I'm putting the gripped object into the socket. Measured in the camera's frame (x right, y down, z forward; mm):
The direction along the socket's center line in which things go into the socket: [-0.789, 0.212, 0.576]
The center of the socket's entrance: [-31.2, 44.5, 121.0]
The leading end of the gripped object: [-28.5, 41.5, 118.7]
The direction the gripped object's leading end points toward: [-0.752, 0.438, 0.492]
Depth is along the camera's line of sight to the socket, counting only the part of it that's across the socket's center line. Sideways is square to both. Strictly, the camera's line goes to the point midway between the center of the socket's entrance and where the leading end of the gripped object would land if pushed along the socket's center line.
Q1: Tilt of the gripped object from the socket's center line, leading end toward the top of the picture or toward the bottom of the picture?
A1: down
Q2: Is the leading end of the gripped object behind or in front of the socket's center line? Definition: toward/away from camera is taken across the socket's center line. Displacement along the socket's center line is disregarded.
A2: in front
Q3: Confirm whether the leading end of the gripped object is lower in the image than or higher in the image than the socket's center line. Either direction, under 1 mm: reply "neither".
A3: higher
